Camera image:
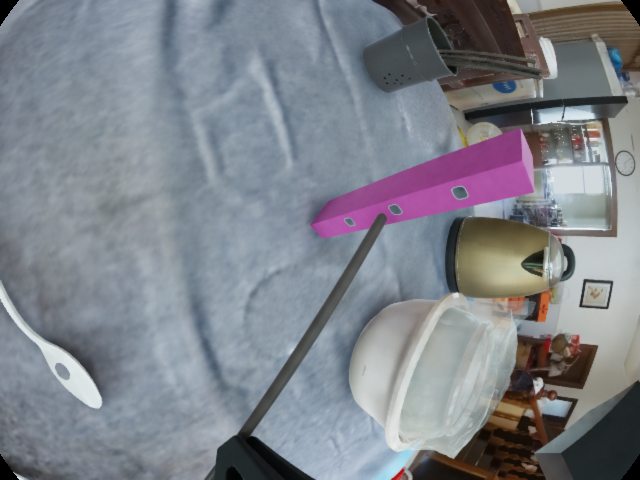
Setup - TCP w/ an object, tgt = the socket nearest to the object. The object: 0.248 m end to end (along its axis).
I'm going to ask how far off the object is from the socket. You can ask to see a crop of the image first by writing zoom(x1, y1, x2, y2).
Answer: zoom(340, 170, 440, 270)
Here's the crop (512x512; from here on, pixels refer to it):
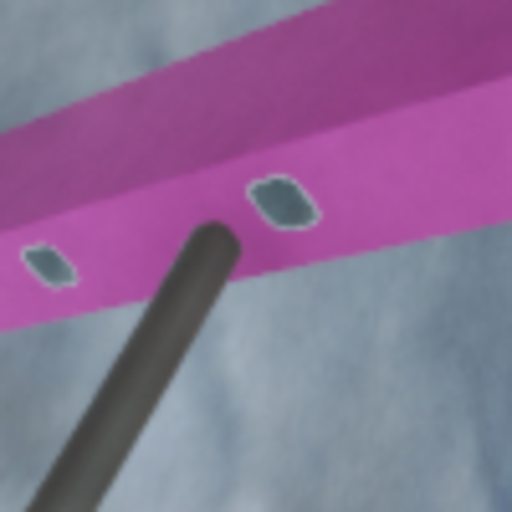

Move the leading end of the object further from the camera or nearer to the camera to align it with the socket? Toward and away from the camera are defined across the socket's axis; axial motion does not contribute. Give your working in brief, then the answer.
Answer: Leading end at (220, 236), socket at (283, 203)
Gap along the axis ≈ 10.9 mm
Pushed straight in, it lands at (256, 174)
Its miss has a component of 12.0 px nearer to the camera
Scale that way ≈ 5.34 px/mm
Offset = 12.0 / 5.34 = 2.2 mm
Answer: Further

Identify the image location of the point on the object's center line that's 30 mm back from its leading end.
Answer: (103, 438)

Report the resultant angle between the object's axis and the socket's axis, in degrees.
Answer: 1°
